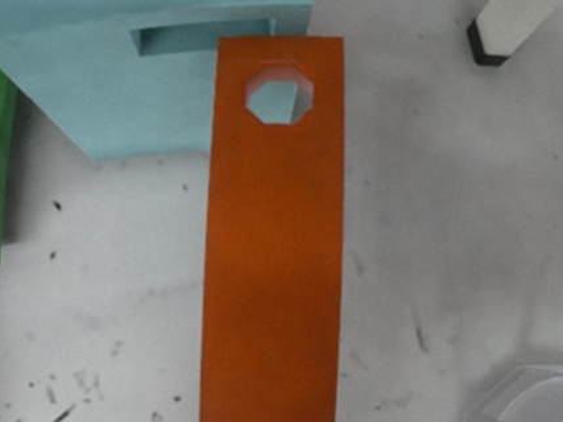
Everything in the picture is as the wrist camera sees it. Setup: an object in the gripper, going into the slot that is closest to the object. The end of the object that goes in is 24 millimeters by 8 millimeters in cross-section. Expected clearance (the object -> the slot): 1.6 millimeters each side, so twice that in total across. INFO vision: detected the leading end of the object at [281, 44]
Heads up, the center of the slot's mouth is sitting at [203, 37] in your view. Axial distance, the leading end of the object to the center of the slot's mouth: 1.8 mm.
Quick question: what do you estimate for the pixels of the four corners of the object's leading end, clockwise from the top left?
[217, 35], [344, 36], [341, 56], [224, 55]
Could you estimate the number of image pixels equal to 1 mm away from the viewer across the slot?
2.5
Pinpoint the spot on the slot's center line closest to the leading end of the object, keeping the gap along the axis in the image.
[203, 44]
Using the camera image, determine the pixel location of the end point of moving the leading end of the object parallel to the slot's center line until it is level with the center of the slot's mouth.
[280, 37]
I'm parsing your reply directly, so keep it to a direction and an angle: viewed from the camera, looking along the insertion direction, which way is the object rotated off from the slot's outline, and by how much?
counterclockwise 6°
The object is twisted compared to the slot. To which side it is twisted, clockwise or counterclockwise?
Counterclockwise
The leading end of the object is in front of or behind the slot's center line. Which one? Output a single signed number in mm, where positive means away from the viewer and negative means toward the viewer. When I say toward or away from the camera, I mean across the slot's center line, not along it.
2
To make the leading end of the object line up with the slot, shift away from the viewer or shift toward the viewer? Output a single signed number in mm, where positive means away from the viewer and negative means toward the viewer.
-2
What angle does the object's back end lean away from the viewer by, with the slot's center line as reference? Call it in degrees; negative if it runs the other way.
-1
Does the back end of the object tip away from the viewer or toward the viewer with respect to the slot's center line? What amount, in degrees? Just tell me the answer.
1° toward
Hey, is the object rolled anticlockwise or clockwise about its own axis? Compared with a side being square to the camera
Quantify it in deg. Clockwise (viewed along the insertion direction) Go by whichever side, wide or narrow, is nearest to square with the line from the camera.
4° anticlockwise
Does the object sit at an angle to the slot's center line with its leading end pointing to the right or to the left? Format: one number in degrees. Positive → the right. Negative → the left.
5
